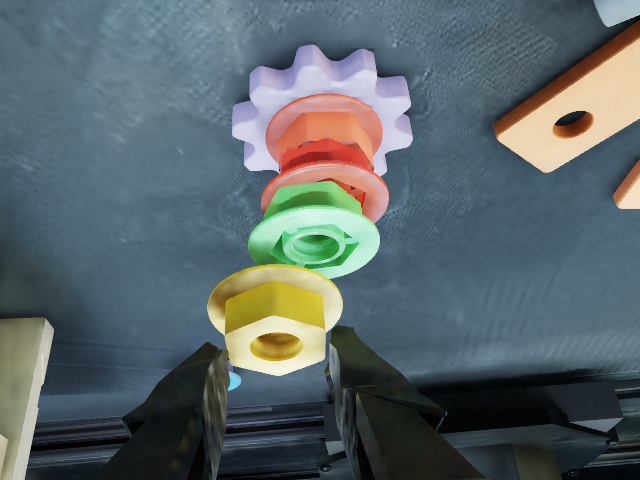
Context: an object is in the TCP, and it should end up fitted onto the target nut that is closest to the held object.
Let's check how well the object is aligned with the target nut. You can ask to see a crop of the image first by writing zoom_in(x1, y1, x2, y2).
zoom_in(110, 100, 490, 480)
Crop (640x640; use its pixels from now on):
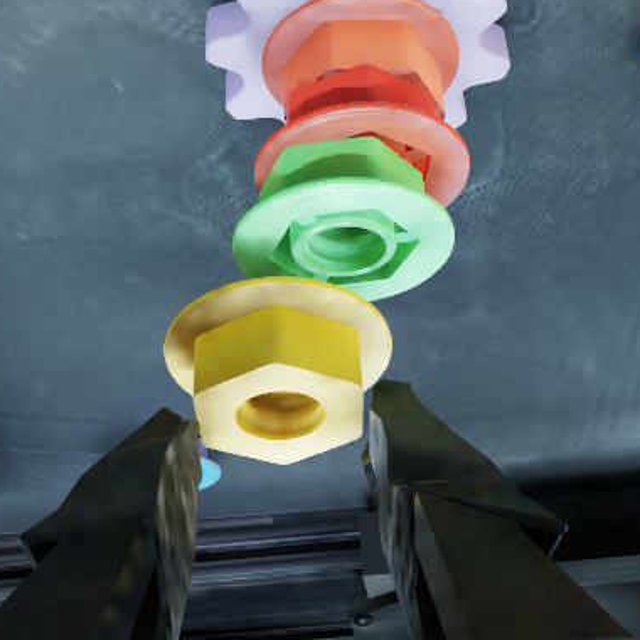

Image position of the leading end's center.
[279, 345]

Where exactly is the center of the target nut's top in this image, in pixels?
[344, 251]

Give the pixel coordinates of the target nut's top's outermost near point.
[345, 185]

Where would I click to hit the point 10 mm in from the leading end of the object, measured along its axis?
[280, 401]

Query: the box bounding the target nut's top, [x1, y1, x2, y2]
[232, 186, 455, 306]

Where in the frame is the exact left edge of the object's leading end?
[165, 351]

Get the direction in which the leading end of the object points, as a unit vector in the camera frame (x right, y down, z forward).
[-0.07, -0.74, 0.67]

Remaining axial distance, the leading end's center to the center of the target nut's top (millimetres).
12.6 mm

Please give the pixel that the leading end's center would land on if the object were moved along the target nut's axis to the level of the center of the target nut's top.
[277, 275]

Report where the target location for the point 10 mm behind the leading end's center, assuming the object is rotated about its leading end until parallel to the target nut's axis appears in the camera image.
[280, 406]

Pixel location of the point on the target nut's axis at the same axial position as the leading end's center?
[348, 323]

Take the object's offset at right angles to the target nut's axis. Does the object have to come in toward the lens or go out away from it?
in

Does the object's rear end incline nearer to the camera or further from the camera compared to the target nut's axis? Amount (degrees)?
9 degrees nearer

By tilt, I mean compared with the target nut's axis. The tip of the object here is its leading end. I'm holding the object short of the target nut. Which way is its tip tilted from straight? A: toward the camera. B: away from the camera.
B
